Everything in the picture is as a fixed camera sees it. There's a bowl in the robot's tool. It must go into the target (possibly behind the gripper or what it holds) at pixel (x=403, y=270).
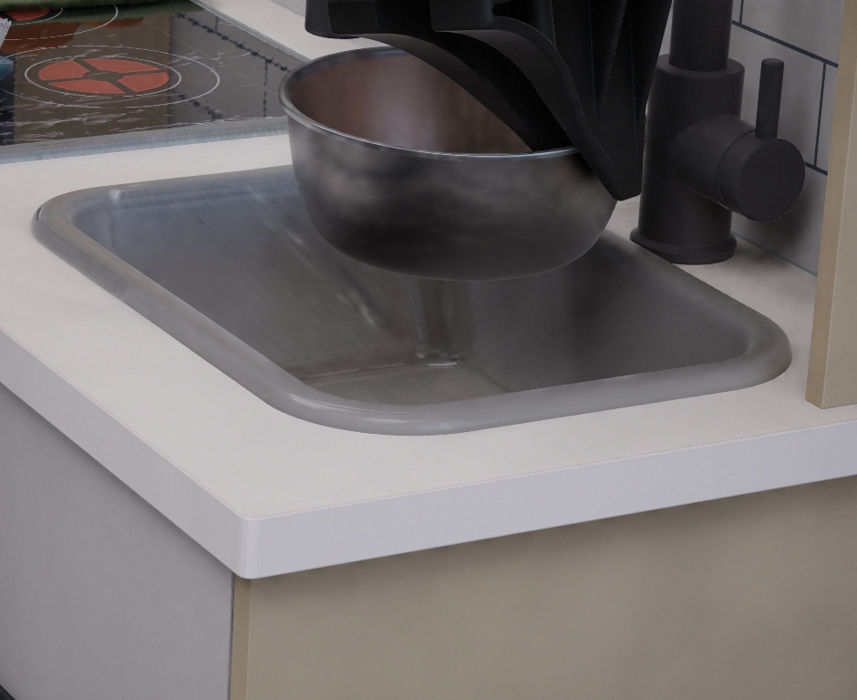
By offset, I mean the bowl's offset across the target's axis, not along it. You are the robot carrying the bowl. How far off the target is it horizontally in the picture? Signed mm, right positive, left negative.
+16.5 mm
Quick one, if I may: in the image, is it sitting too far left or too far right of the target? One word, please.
right
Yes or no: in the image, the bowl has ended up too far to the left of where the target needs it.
No
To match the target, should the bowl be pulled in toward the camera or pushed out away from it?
Pulled in
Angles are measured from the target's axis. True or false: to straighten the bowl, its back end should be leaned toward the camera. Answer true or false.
false
